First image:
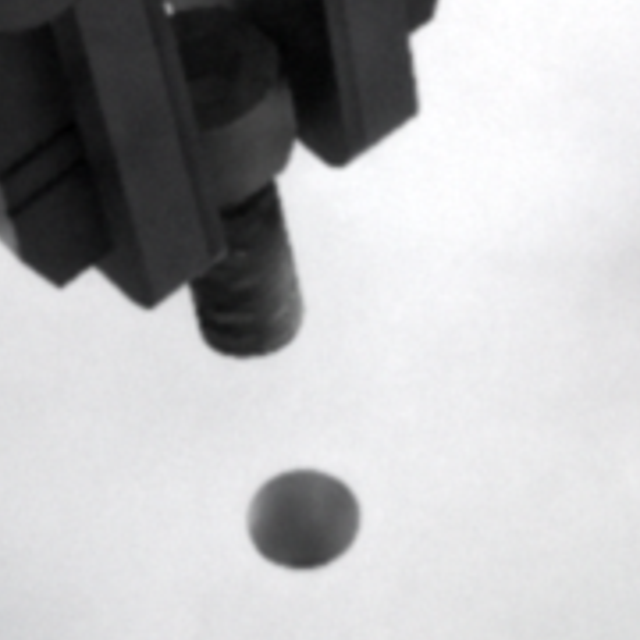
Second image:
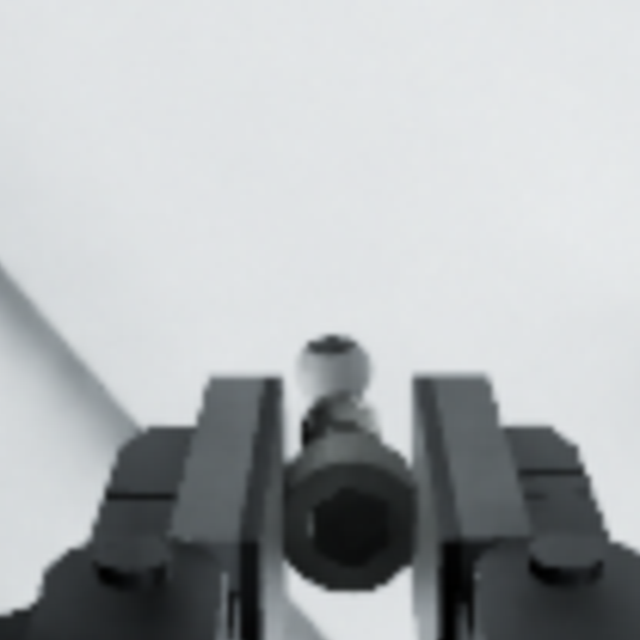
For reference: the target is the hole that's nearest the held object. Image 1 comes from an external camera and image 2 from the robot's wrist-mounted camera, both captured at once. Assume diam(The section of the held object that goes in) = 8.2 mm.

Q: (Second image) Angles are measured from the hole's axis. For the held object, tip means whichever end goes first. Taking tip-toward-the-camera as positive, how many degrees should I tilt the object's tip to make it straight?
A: 9 degrees
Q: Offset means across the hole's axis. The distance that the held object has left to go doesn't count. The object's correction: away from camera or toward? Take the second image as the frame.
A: Away from the camera.
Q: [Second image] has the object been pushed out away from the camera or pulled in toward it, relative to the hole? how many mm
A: pulled in toward the camera, 4.6 mm
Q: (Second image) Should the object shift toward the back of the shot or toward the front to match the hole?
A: Toward the back
